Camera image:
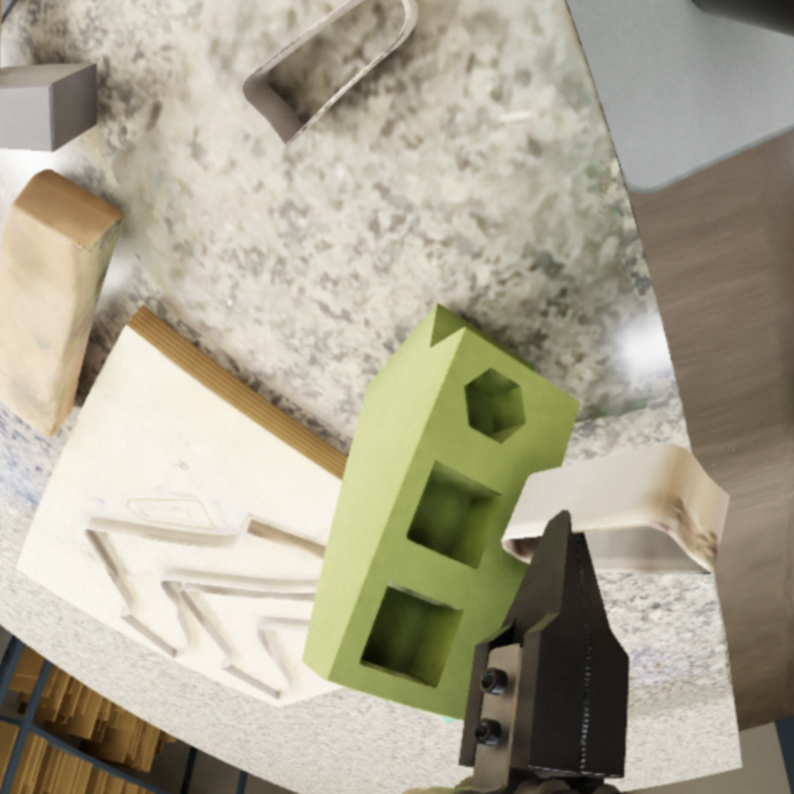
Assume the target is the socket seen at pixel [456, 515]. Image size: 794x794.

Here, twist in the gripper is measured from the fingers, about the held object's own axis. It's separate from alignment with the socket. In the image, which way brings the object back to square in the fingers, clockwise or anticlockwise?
anticlockwise
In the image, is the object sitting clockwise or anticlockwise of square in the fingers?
clockwise
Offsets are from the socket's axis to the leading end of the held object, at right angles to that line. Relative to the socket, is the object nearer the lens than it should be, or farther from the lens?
Farther
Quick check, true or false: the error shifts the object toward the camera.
False
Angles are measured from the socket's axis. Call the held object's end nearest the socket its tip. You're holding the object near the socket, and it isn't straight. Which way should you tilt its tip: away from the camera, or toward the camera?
away
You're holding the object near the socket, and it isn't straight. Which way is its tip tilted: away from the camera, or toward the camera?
toward
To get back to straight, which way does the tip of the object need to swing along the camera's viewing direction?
Away from the camera
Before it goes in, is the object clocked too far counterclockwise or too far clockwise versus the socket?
clockwise
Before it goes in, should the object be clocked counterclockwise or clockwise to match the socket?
counterclockwise
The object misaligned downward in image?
Yes
